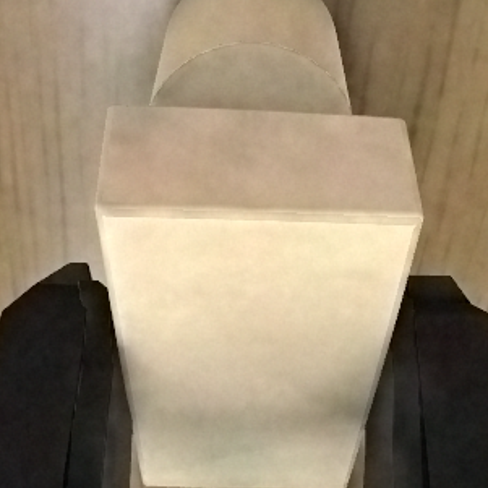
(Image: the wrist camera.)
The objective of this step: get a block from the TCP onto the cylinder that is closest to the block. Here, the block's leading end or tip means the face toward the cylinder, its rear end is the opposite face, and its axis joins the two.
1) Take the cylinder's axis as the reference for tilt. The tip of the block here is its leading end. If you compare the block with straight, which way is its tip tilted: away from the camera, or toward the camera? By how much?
Toward the camera, 10.5 degrees

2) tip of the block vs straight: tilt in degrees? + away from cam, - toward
-10.5°

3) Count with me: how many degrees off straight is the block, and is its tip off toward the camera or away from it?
10.5 degrees, toward the camera.

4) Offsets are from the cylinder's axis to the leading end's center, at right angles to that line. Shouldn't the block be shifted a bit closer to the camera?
Yes
